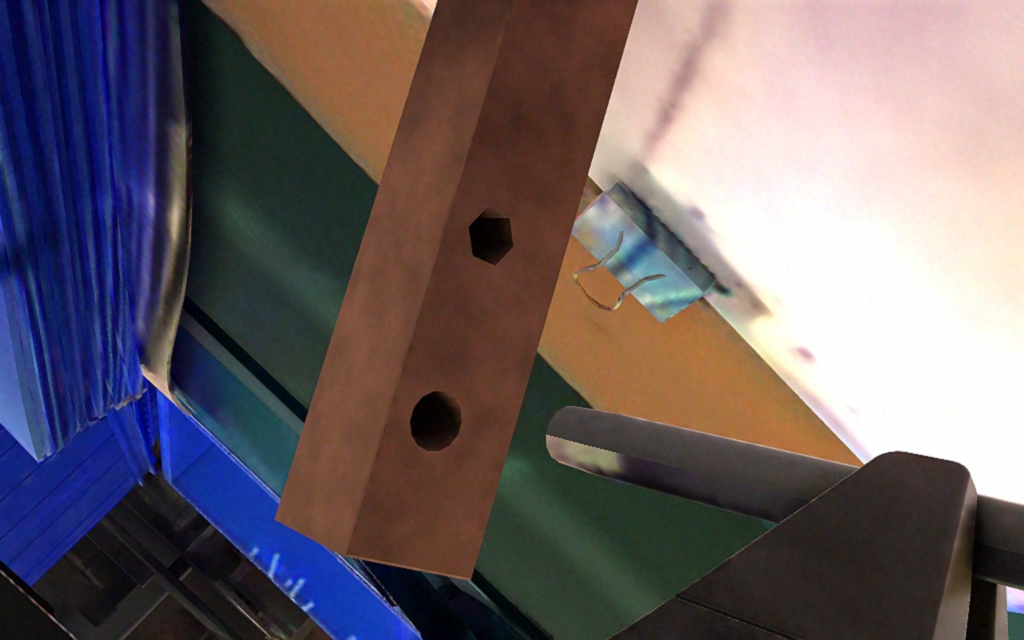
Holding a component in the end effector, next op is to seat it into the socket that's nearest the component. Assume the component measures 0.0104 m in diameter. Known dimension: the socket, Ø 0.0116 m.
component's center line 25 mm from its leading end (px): (676, 461)
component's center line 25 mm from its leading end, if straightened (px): (670, 460)
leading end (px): (562, 433)
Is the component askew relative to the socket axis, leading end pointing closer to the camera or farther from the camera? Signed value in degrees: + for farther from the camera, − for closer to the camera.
-3
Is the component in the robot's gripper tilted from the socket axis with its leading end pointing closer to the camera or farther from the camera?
closer
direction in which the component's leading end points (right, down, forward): [-0.64, -0.08, 0.76]
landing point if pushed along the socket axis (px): (454, 406)
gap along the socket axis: 32.4 mm
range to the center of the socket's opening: 20.1 cm
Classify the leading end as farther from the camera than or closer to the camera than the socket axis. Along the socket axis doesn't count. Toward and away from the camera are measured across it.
farther
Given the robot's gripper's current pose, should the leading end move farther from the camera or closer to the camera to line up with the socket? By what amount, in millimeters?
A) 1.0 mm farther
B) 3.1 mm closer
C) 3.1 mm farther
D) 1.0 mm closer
B
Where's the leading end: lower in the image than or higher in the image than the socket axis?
higher
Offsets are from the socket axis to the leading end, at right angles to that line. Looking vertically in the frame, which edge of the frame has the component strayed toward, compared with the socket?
The top edge
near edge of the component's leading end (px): (541, 427)
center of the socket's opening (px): (436, 421)
